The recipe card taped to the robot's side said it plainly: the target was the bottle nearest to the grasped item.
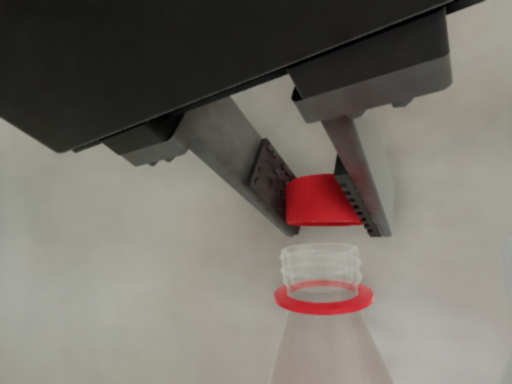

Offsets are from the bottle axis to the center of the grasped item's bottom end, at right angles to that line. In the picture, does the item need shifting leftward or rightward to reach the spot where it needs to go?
It needs shifting leftward.

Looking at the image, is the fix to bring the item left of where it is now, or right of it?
The fix is to bring it left.

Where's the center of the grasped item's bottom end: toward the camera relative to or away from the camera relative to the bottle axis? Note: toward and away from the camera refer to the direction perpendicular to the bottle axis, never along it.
Away

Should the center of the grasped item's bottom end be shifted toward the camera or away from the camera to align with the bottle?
Toward

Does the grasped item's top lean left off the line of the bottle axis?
No

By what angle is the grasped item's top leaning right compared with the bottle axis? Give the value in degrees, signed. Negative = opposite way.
+3

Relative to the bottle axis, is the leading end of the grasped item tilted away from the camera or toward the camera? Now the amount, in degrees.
Toward, 9°

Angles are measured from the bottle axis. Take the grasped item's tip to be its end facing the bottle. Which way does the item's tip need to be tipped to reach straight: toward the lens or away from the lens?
Away from the lens, by 9°.
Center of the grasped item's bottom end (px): x=326, y=224
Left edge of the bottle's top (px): x=280, y=250
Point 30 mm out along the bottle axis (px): x=311, y=159
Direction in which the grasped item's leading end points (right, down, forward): [-0.01, 0.98, -0.17]
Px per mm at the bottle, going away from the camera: 0.5
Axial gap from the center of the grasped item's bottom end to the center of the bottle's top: 6.9 mm
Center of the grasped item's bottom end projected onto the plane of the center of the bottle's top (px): x=328, y=242
